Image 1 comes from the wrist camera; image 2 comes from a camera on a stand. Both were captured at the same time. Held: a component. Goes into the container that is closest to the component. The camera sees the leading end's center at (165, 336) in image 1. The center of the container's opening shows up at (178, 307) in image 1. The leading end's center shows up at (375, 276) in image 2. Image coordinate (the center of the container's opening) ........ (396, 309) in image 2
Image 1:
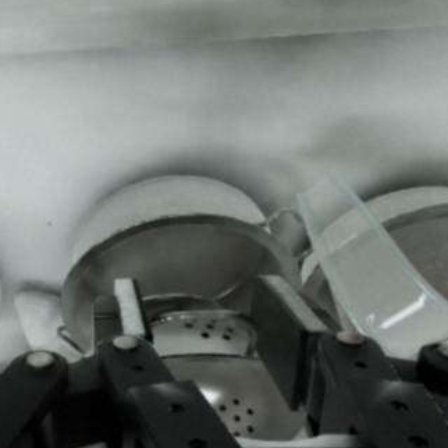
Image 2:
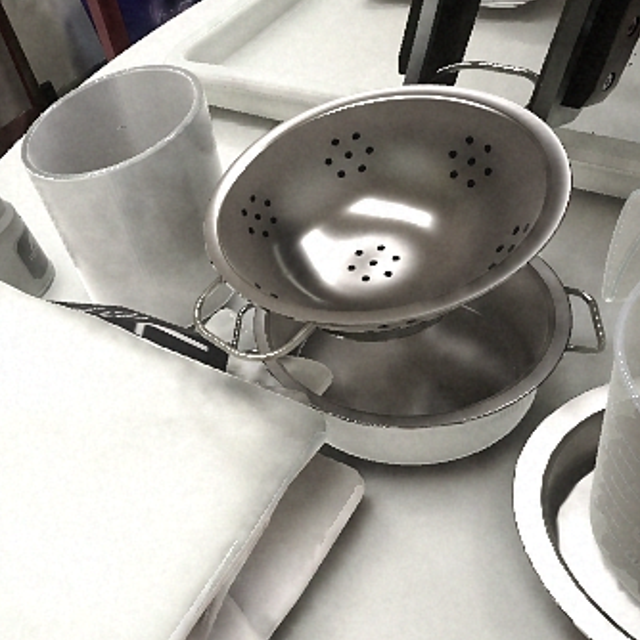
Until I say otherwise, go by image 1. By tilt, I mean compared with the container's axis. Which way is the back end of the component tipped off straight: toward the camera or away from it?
The back end is tipped away from the camera.
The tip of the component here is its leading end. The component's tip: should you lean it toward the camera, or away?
away
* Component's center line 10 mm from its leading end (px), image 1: (168, 358)
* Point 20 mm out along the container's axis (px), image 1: (184, 345)
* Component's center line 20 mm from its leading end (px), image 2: (369, 237)
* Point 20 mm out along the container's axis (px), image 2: (395, 270)
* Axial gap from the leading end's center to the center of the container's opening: 15 mm
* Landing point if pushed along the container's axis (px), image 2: (376, 304)
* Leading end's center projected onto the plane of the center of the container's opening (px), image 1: (161, 310)
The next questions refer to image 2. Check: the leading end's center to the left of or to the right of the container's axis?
Left
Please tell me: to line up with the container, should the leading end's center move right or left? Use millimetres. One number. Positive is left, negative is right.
-6
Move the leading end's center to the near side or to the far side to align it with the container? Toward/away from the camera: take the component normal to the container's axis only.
Near side
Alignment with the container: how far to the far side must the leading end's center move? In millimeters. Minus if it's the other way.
-3
